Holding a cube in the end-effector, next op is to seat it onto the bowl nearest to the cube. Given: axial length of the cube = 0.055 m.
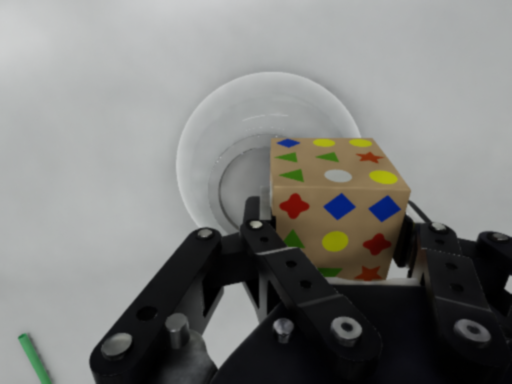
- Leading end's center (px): [316, 181]
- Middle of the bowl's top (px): [267, 195]
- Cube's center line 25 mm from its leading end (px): [323, 204]
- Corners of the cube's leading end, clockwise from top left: [270, 137], [372, 136], [357, 220], [269, 219]
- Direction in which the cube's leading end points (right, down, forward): [0.03, -0.50, 0.87]
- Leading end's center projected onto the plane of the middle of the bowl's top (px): [315, 178]
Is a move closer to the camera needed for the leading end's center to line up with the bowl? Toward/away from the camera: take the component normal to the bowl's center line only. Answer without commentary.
No
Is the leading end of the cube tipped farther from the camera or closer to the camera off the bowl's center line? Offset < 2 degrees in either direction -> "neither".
Closer
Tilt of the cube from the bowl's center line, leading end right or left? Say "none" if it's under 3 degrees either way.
none
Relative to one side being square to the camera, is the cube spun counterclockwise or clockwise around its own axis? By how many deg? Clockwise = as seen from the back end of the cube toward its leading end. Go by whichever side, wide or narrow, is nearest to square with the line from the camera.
19 degrees clockwise
